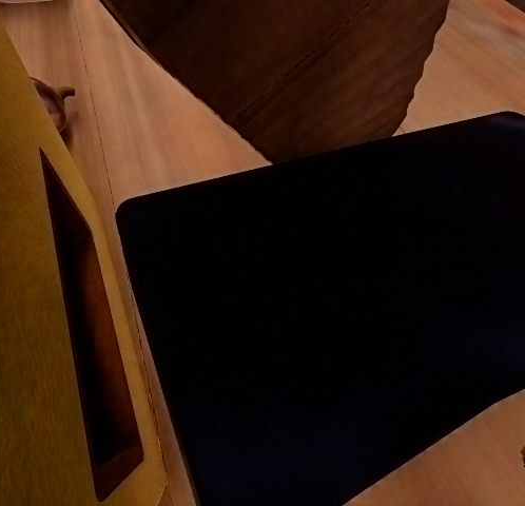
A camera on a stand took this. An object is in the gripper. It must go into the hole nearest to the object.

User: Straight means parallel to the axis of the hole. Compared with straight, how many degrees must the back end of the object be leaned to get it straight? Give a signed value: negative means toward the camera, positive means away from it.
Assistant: -7°
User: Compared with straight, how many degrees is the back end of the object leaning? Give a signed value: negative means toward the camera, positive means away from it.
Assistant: +7°
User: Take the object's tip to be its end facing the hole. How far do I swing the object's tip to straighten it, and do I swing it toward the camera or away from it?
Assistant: 7°, away from the camera
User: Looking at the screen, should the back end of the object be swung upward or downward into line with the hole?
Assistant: upward
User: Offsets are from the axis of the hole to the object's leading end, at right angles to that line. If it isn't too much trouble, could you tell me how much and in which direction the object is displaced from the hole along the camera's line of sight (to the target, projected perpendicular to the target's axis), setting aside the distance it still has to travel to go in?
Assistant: 12 mm toward the camera
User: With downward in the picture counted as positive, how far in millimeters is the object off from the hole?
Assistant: +14 mm
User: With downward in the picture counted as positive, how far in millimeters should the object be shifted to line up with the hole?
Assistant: -14 mm
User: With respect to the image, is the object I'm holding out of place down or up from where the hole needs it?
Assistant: down
